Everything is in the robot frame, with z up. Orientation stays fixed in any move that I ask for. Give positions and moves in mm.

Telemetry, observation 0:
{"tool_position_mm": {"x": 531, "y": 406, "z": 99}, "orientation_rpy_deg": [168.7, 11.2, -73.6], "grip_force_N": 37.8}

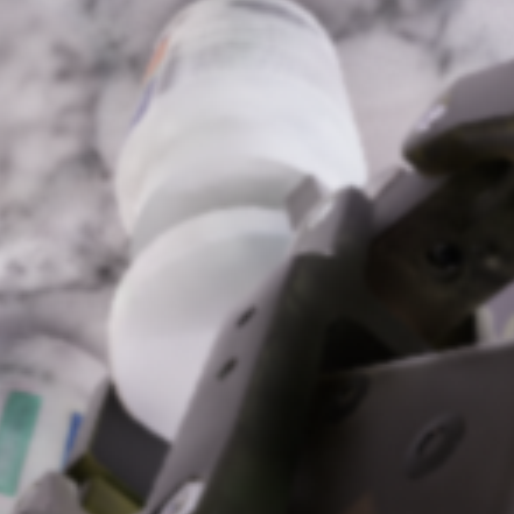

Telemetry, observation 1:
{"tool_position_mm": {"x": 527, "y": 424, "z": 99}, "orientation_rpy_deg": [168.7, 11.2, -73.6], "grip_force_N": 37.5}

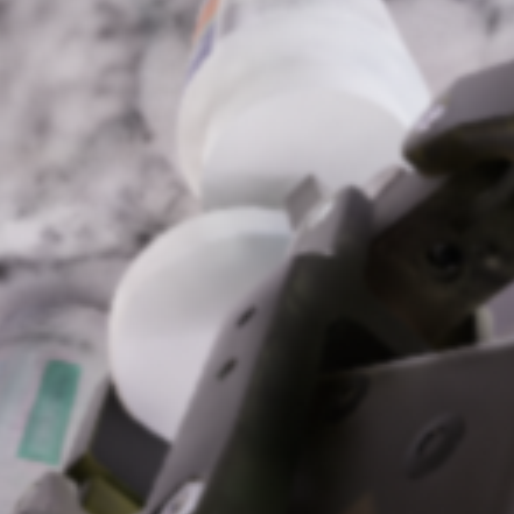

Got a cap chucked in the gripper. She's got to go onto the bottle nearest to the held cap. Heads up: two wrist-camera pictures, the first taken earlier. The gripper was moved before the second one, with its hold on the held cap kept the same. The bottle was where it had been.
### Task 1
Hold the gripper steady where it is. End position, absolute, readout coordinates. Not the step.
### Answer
{"x": 527, "y": 424, "z": 99}
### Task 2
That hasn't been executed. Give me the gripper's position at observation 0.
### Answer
{"x": 531, "y": 406, "z": 99}
